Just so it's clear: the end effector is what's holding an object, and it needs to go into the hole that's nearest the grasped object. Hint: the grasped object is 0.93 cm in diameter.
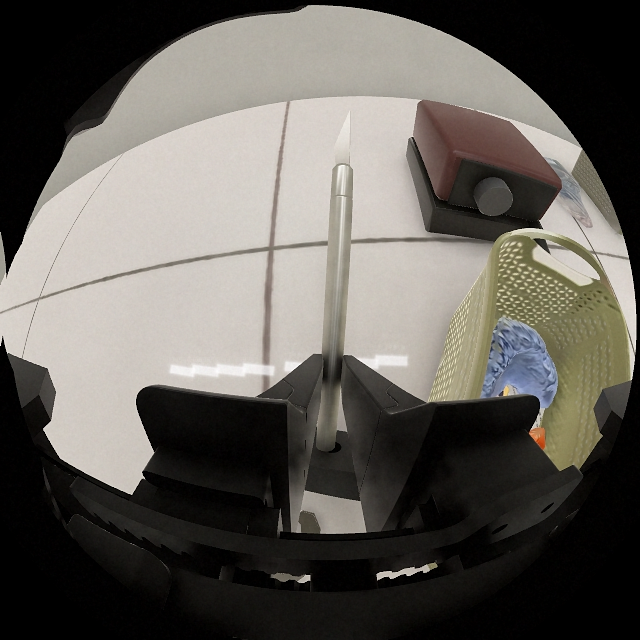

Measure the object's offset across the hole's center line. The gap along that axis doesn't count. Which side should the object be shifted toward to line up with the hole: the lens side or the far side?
the far side
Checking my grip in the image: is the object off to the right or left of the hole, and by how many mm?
Left, 2.9 mm
